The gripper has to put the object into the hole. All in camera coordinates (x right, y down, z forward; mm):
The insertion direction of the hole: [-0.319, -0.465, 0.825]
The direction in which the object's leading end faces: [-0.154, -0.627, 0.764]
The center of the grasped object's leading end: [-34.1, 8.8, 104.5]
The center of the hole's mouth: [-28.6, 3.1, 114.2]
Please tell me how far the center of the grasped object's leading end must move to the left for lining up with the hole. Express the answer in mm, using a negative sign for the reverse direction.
-8.9
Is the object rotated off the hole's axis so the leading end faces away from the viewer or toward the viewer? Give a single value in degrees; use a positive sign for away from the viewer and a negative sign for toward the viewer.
-10
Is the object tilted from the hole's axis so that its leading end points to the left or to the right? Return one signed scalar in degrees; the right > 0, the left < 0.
+9
